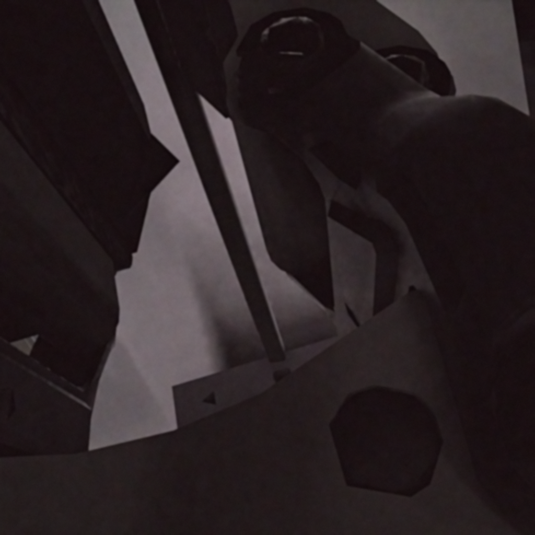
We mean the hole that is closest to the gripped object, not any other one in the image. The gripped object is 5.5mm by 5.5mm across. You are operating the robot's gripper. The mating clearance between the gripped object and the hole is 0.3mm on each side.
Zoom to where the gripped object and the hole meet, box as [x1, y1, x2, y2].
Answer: [220, 280, 340, 400]
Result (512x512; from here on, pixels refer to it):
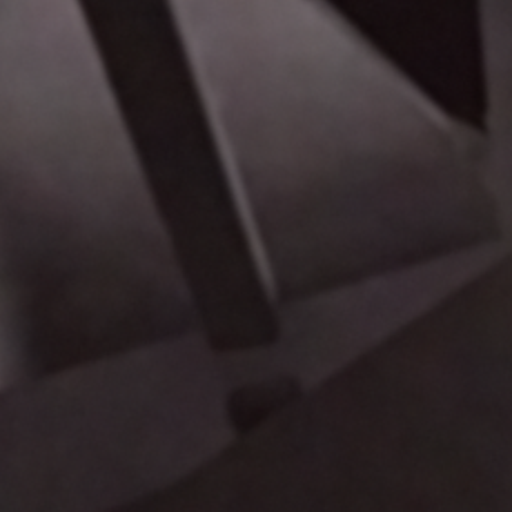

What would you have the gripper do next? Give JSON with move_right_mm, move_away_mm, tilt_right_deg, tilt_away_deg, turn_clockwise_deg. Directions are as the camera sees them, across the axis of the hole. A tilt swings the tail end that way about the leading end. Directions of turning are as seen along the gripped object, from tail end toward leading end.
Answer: {"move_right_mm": -0.5, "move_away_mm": 0.1, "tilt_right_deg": 0, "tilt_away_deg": 1, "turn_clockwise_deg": -8}

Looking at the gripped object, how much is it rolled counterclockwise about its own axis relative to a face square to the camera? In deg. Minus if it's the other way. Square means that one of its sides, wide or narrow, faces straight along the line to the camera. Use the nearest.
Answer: -11.3

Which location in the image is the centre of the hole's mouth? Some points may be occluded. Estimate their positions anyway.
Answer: (268, 414)

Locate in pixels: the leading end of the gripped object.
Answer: (244, 326)

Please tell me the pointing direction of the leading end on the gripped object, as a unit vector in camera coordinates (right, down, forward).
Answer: [0.19, 0.61, 0.77]

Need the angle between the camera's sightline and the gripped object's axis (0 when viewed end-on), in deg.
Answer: 30.9°

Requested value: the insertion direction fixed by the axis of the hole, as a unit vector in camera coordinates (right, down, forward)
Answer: [0.19, 0.62, 0.76]

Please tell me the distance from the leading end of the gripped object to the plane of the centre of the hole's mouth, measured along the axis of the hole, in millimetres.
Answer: 13.3 mm

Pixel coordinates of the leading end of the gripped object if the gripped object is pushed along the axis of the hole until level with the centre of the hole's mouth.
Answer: (274, 412)

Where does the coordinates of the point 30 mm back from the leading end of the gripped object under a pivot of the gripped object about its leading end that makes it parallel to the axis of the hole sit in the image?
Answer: (162, 89)
